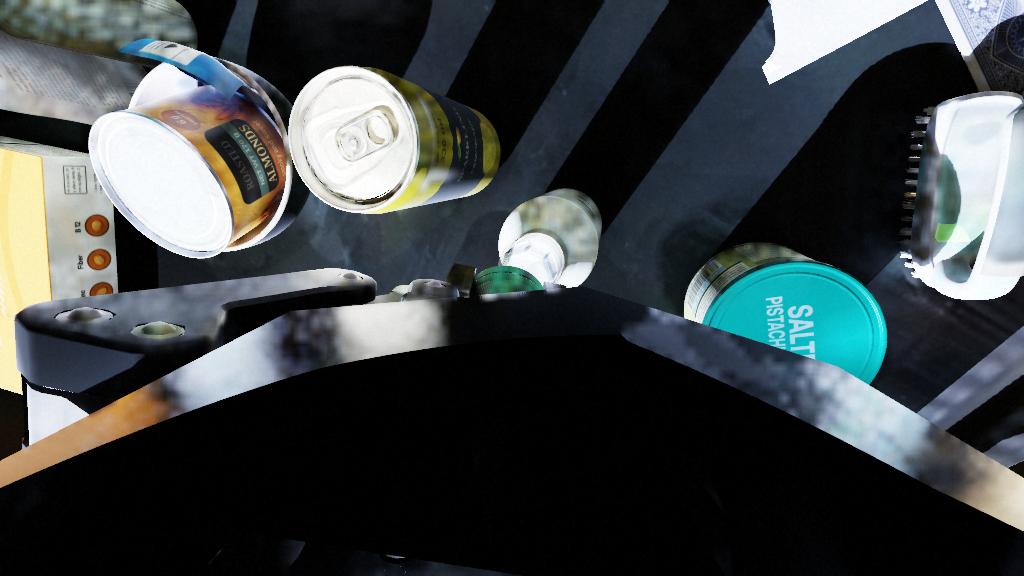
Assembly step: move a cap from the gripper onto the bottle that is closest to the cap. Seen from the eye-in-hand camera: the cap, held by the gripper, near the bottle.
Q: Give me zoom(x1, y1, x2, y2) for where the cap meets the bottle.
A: zoom(420, 230, 560, 370)
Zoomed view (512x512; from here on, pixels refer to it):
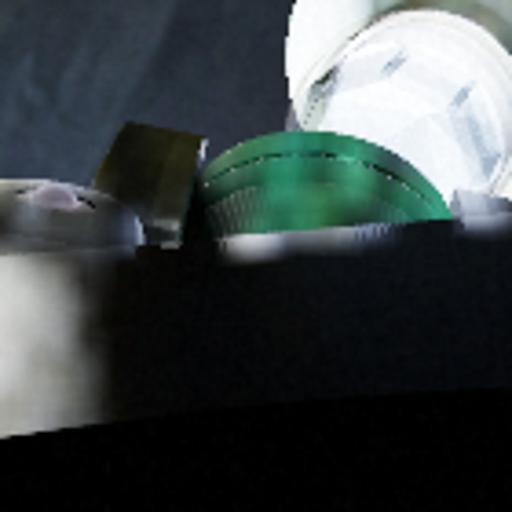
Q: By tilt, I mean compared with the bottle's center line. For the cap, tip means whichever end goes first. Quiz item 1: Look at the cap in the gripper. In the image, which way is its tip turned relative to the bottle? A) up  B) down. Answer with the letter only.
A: A
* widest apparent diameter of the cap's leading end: 281 px
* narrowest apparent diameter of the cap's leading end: 213 px
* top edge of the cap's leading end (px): [311, 128]
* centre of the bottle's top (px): [375, 173]
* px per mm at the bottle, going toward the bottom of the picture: 10.3
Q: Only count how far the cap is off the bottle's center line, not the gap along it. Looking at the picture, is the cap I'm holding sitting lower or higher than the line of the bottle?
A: lower
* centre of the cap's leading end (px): [317, 241]
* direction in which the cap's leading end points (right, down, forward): [0.08, -0.63, 0.77]
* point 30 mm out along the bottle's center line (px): [308, 256]
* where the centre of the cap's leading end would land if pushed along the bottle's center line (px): [342, 209]
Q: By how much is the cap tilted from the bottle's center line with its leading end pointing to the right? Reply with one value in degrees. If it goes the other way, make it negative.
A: -6
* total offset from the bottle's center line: 4.8 mm
